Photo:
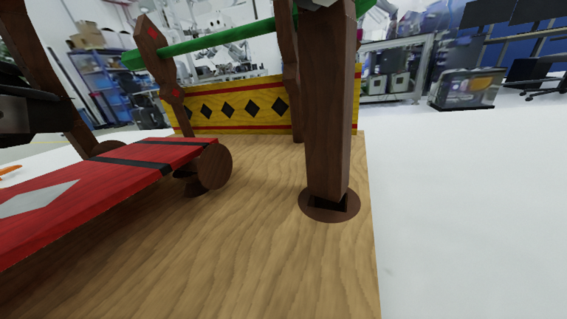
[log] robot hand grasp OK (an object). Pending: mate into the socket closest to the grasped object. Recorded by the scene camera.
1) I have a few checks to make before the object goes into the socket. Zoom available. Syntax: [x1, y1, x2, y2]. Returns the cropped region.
[230, 70, 390, 230]
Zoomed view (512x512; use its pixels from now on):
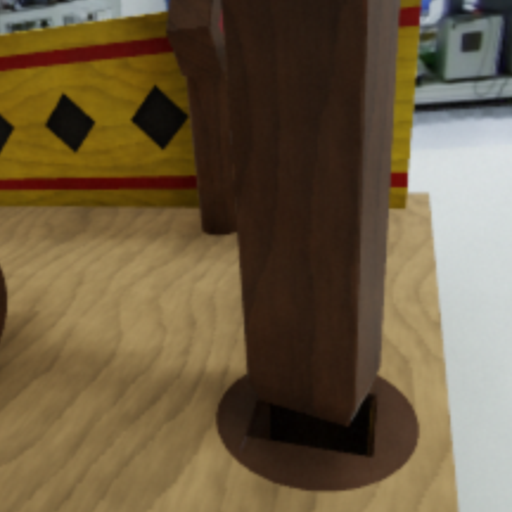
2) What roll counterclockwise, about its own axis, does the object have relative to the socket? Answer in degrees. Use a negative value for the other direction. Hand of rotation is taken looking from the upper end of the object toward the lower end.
-13.5
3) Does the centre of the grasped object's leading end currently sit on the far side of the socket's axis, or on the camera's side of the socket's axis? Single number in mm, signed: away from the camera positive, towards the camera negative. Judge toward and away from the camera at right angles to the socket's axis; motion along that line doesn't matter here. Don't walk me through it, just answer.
0.0
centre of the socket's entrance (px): [313, 414]
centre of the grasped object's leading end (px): [313, 396]
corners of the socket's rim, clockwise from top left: [267, 382], [374, 396], [368, 454], [249, 433]
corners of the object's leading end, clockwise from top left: [283, 367], [372, 390], [349, 431], [255, 401]
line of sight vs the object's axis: 53.1 deg
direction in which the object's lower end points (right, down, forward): [0.12, 0.90, 0.42]
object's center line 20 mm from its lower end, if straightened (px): [312, 269]
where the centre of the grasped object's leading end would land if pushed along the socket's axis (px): [313, 414]
